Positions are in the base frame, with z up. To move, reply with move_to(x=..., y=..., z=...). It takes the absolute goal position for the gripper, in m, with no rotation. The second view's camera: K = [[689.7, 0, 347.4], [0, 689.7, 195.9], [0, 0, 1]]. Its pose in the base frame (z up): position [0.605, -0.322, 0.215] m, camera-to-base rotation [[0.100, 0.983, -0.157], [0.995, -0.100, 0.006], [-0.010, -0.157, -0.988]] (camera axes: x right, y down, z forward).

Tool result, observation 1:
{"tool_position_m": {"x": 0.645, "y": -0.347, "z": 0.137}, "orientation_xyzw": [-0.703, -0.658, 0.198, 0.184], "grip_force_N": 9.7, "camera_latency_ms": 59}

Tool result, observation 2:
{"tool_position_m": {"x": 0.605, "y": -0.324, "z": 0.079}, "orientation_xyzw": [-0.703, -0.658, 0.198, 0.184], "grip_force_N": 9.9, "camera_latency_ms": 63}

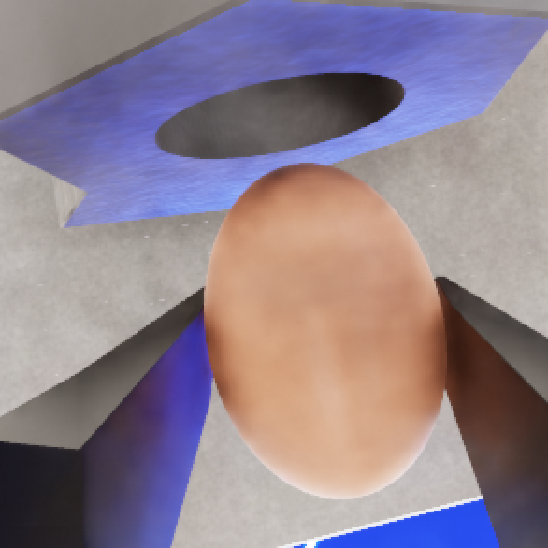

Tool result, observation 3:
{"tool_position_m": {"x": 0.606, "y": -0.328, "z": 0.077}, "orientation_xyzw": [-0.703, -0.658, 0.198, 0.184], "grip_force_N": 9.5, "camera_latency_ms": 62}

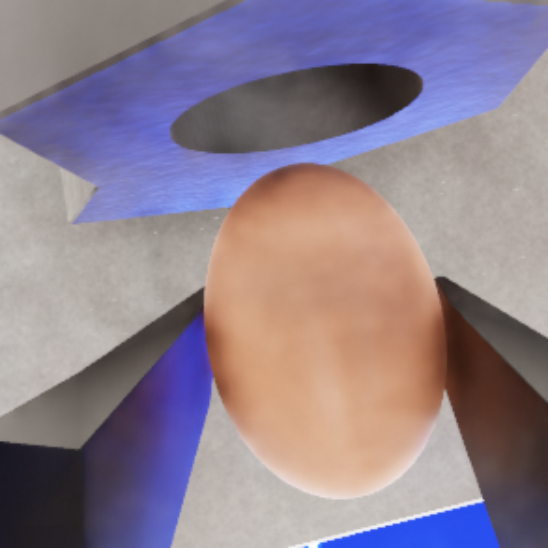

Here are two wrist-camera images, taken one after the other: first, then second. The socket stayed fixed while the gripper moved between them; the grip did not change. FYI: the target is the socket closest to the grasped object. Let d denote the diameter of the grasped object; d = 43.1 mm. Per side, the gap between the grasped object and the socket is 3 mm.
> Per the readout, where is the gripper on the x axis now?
0.606
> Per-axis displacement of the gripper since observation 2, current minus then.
{"x": 0.001, "y": -0.004, "z": -0.002}
